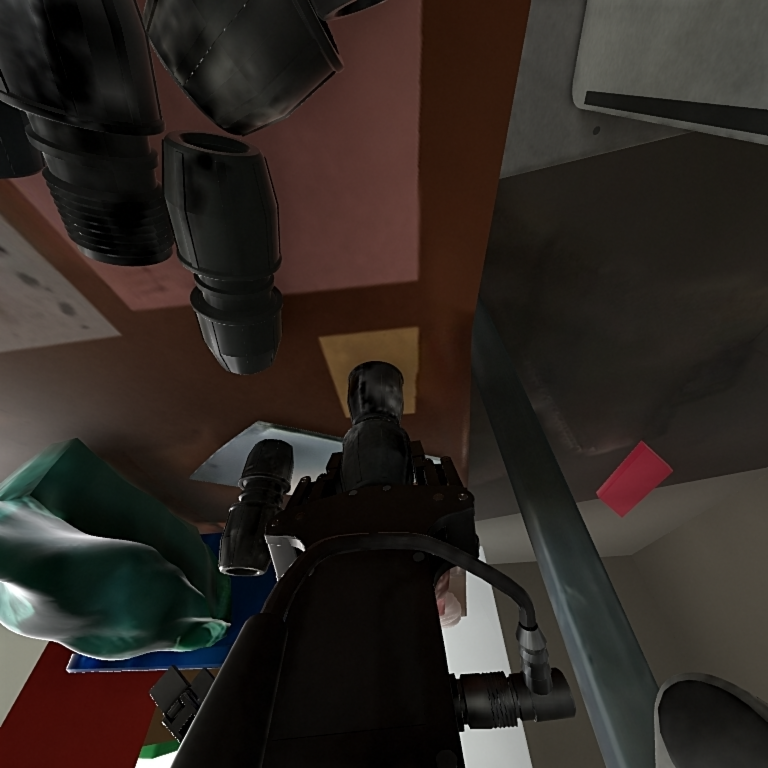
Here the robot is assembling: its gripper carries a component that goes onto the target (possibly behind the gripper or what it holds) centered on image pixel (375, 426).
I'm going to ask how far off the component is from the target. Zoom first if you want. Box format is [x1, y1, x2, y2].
[260, 370, 430, 540]
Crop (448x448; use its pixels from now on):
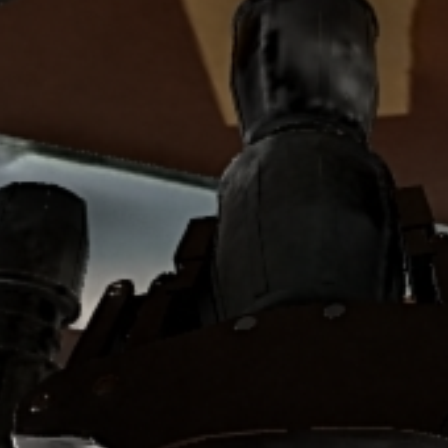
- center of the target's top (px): (305, 148)
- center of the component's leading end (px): (308, 202)
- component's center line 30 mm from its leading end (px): (310, 291)
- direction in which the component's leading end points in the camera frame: [-0.04, -0.48, 0.88]
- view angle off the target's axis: 55°
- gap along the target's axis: 19.6 mm
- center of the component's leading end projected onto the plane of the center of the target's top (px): (307, 139)
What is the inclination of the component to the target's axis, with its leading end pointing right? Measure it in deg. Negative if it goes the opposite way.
-1
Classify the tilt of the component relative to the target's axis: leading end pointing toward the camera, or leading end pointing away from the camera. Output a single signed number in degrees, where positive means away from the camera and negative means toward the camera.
18
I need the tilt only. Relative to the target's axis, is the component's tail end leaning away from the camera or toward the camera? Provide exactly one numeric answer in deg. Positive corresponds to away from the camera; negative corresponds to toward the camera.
-18
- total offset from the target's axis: 4.2 mm
